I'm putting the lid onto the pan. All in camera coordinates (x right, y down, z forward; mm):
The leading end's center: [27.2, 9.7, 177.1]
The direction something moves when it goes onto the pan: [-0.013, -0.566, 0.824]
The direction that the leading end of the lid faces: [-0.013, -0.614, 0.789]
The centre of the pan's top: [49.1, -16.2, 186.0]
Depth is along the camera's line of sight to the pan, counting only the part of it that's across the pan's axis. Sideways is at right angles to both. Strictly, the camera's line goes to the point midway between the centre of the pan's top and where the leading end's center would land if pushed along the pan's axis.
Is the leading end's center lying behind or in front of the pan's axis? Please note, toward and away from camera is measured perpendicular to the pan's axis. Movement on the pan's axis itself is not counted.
behind
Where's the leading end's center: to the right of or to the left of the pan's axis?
left
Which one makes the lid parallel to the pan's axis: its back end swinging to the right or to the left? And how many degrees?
right, 1.2°
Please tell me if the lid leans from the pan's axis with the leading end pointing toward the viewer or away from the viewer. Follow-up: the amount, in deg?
toward, 3.1°
